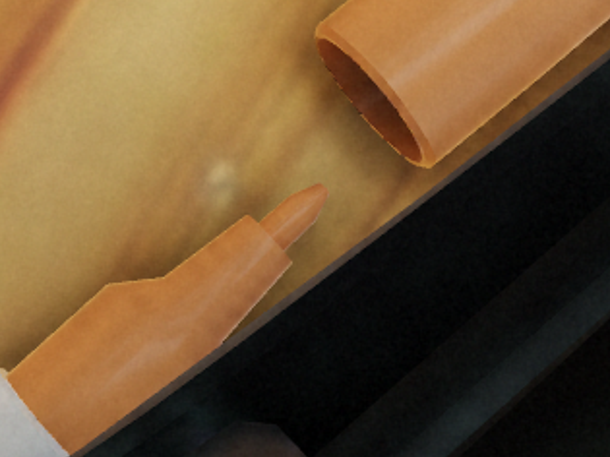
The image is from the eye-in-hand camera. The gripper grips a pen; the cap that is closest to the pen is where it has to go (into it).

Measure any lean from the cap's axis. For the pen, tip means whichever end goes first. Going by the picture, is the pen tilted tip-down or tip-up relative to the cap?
tip-up
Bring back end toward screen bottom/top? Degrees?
Toward screen top, 3°
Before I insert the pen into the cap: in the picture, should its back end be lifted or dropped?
Lifted
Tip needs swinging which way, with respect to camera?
Away from the camera.
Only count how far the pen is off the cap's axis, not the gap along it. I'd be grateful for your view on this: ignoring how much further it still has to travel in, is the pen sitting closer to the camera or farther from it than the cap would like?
closer
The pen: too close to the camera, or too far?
Too close
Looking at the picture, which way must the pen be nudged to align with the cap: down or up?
Up
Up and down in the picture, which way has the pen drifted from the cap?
Down
